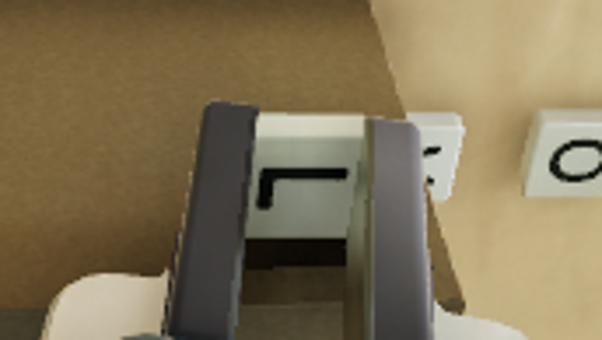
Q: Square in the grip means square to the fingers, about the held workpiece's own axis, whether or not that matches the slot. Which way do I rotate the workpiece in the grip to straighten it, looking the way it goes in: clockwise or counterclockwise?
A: clockwise
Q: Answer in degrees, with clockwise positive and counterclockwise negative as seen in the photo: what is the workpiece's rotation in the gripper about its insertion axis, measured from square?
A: -9°
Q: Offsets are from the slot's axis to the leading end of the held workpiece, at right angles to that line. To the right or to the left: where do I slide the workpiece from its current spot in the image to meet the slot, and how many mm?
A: To the left, 2 mm
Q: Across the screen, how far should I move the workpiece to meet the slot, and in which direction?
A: 2 mm to the left
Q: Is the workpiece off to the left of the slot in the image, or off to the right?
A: It's off to the right.
